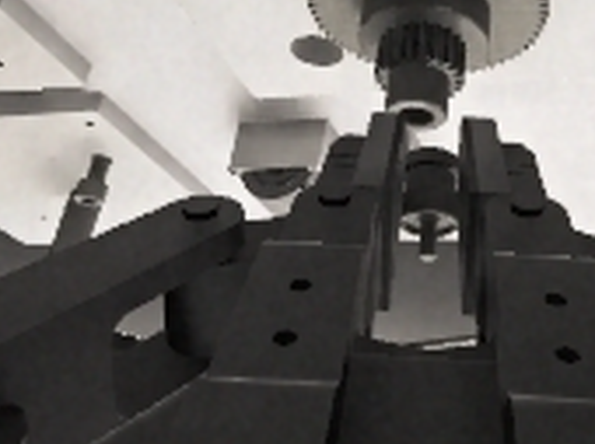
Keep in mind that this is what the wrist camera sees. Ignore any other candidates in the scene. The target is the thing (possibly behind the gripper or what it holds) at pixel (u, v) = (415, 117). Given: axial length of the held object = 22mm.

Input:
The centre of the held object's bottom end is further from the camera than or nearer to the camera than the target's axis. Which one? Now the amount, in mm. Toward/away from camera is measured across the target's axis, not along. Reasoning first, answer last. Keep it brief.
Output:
Leading end at [431, 162], target at [415, 117]
Gap along the axis ≈ 16.1 mm
Pushed straight on, it lands at [436, 98]
Its miss has a component of 20.4 px nearer to the camera
Scale that way ≈ 2.15 px/mm
Offset = 20.4 / 2.15 = 9.5 mm
=> nearer, 9.5 mm

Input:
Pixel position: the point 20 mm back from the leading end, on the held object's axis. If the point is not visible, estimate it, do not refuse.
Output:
[427, 250]

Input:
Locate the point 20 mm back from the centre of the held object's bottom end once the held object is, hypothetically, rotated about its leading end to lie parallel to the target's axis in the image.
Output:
[424, 253]
